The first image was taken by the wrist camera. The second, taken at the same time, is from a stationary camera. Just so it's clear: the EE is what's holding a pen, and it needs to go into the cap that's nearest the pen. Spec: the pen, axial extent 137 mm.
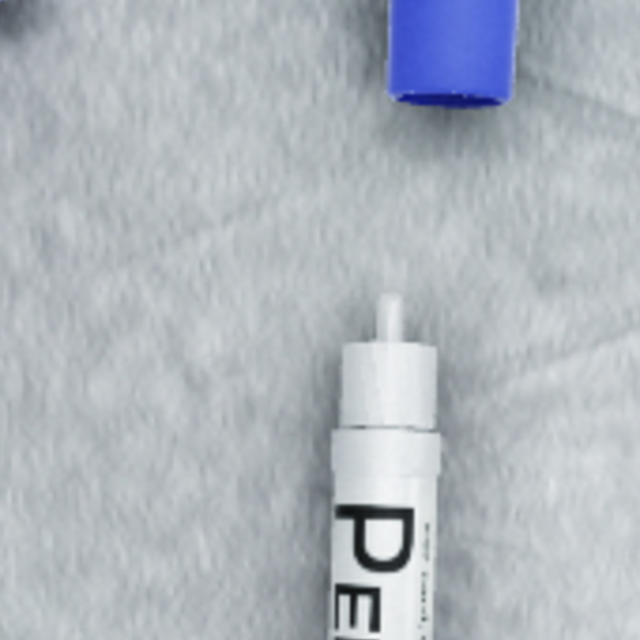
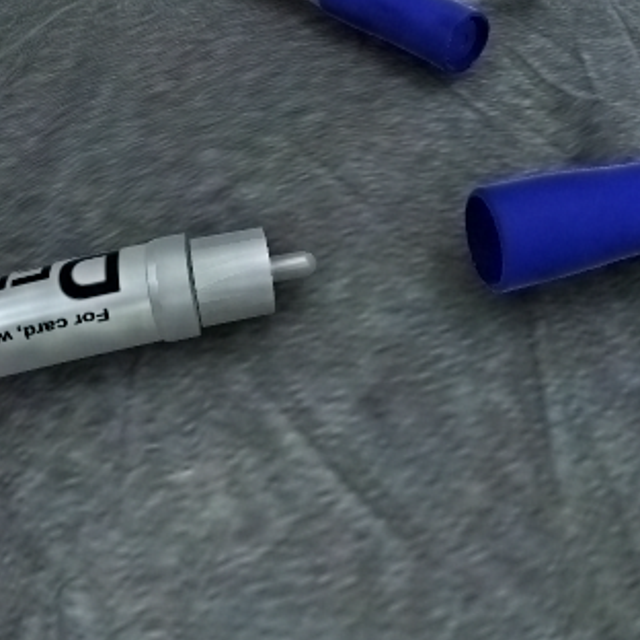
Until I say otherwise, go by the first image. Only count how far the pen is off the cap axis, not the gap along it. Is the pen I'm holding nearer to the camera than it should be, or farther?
It's farther than it should be.

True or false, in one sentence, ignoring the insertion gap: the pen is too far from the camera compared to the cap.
True, it is too far from the camera.

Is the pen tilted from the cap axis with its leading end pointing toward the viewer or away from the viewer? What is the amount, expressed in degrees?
8.6° away

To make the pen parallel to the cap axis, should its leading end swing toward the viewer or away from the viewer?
Toward

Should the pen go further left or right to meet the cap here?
right

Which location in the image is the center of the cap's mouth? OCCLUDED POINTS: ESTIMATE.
(449, 100)

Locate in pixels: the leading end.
(391, 290)

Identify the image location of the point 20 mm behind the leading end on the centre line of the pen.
(387, 437)

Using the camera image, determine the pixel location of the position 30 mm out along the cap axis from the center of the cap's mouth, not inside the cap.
(437, 331)

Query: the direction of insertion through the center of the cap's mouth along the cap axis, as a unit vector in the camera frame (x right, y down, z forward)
[0.05, -0.98, -0.19]

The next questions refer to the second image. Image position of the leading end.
(316, 262)

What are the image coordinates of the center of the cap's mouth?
(483, 241)

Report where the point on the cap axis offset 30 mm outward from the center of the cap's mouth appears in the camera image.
(288, 290)

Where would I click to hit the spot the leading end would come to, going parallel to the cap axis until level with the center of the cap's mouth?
(466, 225)

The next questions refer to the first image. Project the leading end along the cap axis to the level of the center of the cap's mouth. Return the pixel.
(399, 100)

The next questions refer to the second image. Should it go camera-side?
Yes.

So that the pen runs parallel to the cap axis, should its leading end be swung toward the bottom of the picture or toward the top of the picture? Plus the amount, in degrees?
5.1° up

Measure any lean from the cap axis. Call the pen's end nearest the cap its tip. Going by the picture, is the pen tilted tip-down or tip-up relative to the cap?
tip-down
